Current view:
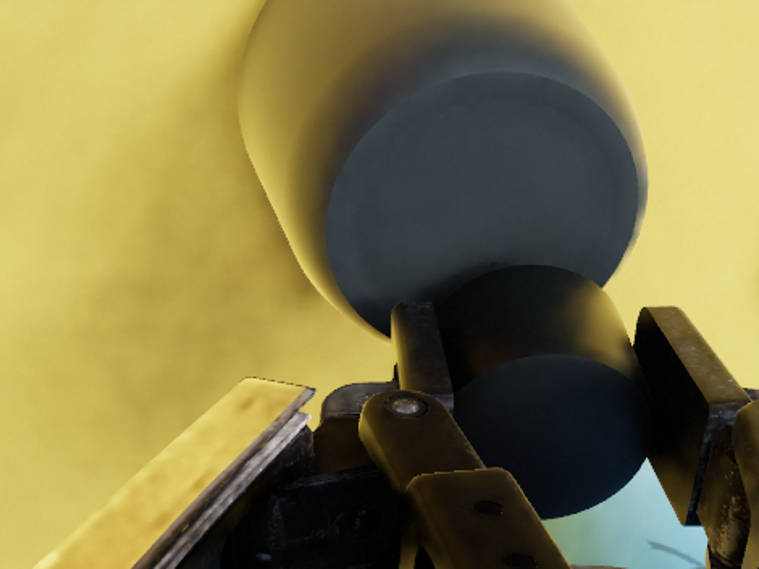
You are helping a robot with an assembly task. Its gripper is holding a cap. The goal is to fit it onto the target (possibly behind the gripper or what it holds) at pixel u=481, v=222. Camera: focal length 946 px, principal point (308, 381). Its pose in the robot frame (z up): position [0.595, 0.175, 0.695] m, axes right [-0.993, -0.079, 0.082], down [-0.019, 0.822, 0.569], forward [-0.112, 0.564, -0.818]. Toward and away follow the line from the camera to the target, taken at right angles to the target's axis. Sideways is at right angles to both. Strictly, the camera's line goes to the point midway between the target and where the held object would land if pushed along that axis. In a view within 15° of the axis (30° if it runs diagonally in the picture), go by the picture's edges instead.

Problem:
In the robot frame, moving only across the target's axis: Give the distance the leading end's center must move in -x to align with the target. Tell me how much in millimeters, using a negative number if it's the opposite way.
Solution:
-10.5
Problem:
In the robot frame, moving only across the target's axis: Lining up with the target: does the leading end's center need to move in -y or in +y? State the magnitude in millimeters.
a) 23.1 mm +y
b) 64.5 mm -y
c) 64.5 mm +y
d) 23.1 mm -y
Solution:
d
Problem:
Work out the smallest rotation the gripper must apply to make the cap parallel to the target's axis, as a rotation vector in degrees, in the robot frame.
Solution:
[2, -7, 0]
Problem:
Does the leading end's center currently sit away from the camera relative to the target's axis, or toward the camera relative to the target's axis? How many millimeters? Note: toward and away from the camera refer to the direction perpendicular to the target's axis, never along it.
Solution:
Away, 25.1 mm
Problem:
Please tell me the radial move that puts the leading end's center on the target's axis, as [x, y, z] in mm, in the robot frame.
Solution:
[10.5, -23.1, 0.0]
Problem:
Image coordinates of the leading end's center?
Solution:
(520, 351)
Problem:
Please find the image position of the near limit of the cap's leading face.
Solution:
(481, 274)
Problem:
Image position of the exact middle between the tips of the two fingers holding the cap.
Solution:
(524, 349)
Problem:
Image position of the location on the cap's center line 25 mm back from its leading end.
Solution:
(541, 437)
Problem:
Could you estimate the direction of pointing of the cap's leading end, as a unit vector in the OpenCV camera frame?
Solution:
[0.04, -0.60, 0.80]
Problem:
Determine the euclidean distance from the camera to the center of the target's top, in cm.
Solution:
17.3 cm
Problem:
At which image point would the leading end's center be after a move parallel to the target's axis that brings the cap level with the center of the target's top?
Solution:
(512, 334)
